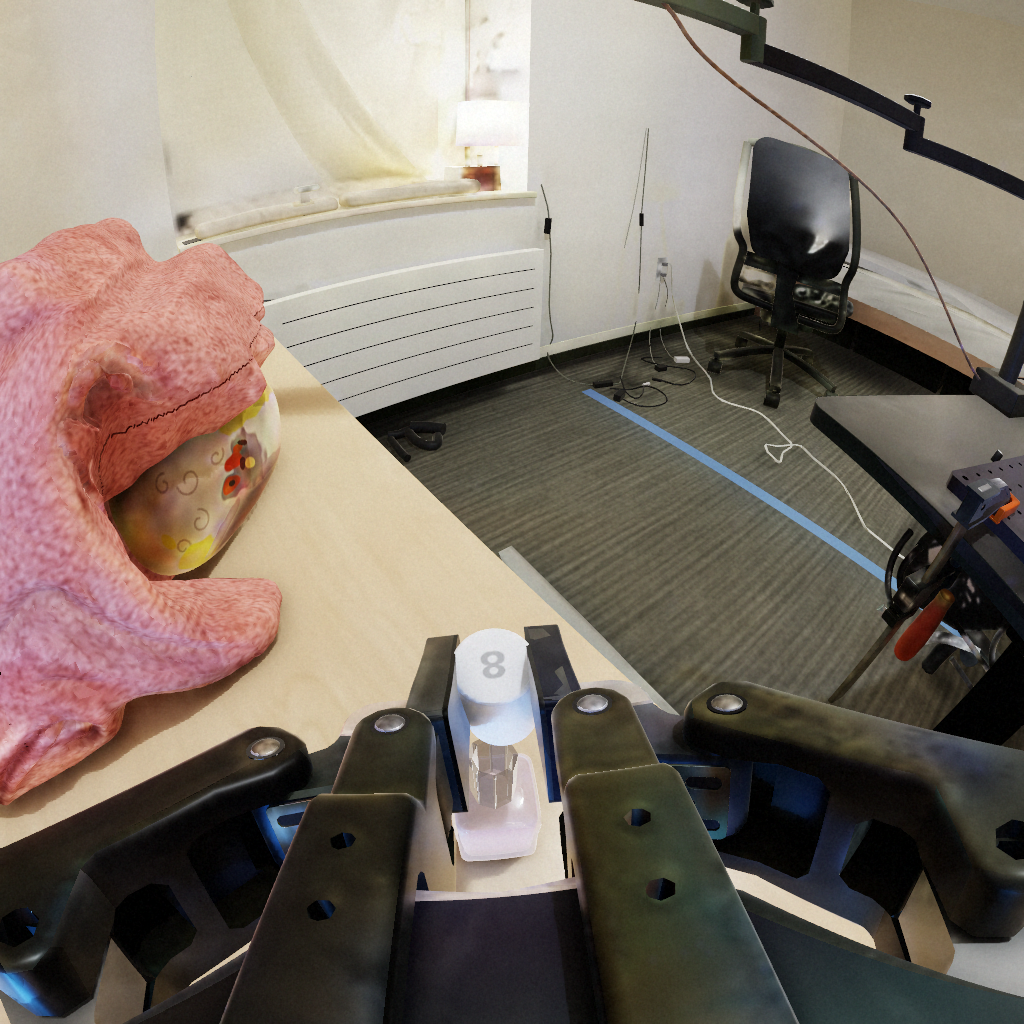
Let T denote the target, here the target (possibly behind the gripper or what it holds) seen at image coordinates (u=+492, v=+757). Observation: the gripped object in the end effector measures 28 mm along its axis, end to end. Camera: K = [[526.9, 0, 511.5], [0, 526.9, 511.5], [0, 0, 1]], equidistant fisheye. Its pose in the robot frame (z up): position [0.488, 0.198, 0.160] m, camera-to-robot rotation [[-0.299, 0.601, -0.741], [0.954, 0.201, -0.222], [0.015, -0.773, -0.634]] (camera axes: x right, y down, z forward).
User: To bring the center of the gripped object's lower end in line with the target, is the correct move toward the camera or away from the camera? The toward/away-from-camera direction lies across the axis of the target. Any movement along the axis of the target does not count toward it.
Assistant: toward

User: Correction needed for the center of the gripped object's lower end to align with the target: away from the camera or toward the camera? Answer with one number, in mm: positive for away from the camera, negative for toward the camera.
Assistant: -5.0

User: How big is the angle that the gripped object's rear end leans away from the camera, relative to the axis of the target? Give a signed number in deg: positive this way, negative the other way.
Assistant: -9

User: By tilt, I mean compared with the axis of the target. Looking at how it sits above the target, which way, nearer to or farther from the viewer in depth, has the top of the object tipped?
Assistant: Toward the viewer

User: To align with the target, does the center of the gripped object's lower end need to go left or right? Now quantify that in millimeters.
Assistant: left, 2.6 mm

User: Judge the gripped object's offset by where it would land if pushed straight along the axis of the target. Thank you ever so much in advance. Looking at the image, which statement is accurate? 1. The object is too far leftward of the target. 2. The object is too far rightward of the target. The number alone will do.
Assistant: 2

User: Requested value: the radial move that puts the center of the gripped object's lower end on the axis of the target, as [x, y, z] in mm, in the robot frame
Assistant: [5.6, -0.8, 0.0]

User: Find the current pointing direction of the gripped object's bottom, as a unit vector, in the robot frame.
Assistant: [-0.17, 0.01, -0.99]

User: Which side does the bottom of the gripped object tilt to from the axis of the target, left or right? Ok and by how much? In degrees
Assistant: right, 4 degrees

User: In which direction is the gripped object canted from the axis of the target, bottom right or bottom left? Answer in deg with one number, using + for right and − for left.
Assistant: 4

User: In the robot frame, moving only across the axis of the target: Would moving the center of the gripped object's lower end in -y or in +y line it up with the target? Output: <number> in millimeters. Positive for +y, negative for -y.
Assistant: -0.8

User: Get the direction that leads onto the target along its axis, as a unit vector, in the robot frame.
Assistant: [0.00, 0.00, -1.00]

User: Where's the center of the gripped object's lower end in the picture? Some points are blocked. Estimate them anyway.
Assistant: [501, 711]

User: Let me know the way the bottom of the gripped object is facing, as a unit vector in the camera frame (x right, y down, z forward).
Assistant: [0.05, 0.66, 0.75]

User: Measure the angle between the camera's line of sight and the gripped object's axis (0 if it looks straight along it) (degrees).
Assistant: 20 degrees

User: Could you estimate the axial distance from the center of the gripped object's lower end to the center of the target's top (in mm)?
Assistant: 16.3 mm

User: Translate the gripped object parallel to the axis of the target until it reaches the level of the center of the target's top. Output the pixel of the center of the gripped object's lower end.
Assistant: [501, 740]

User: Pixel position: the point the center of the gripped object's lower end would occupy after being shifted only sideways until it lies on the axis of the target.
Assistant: [491, 729]
